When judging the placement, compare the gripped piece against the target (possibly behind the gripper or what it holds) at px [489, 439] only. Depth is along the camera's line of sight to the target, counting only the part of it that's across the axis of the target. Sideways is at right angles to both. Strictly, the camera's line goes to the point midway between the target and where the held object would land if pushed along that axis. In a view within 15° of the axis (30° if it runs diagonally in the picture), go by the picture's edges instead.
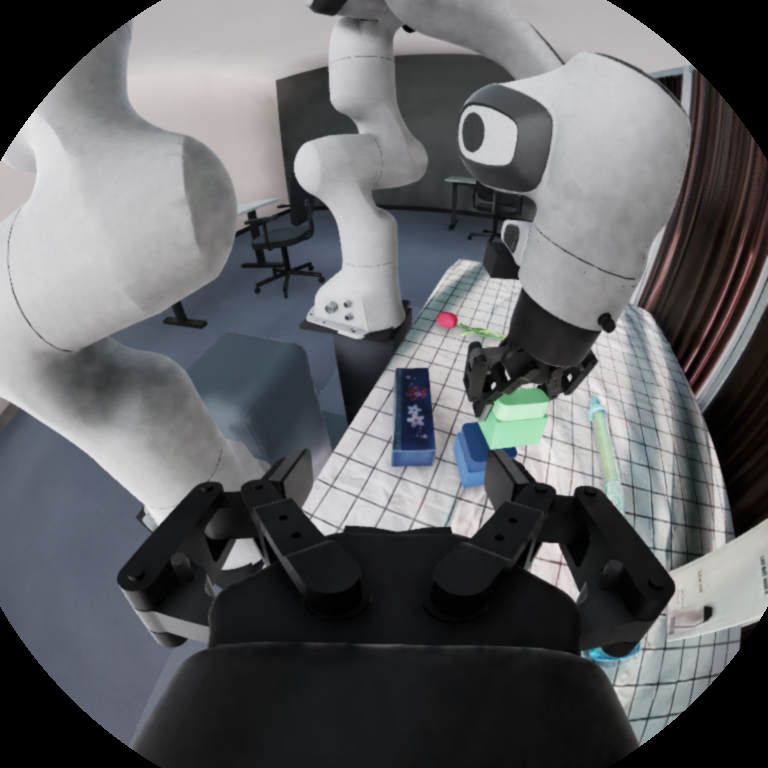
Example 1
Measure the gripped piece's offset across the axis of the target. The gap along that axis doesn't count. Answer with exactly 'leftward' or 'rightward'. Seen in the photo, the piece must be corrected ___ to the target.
leftward

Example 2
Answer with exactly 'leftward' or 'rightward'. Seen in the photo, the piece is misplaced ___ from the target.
rightward

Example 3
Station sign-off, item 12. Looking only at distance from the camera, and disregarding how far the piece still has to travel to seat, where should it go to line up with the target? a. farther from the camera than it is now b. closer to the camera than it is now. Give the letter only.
b

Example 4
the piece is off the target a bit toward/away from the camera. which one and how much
away, 9 mm

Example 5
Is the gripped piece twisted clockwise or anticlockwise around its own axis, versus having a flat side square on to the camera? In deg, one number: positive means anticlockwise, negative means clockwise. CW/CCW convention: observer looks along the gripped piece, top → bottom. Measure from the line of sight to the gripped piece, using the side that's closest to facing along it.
32

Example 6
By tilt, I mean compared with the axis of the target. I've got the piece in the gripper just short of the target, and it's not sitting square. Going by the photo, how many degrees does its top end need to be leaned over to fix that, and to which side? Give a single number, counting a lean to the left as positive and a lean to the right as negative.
-5°

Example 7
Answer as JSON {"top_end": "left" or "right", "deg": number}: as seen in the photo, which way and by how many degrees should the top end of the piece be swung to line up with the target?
{"top_end": "right", "deg": 5}

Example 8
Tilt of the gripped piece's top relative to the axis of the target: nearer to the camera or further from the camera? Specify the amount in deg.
10° further

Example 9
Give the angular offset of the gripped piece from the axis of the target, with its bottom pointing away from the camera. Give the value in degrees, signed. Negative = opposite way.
-10

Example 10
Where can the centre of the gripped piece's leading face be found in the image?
(506, 428)

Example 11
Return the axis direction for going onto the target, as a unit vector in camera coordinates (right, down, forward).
[0.03, 0.73, 0.68]

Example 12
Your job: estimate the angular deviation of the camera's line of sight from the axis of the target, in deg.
40

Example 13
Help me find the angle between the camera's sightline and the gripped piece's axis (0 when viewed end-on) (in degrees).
52

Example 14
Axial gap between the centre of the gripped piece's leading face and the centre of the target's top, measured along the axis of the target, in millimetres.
19 mm

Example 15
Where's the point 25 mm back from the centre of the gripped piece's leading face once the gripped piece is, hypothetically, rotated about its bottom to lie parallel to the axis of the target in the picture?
(511, 414)

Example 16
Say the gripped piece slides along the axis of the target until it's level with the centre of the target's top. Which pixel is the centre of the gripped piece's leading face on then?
(502, 438)

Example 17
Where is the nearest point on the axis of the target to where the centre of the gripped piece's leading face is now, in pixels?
(493, 429)
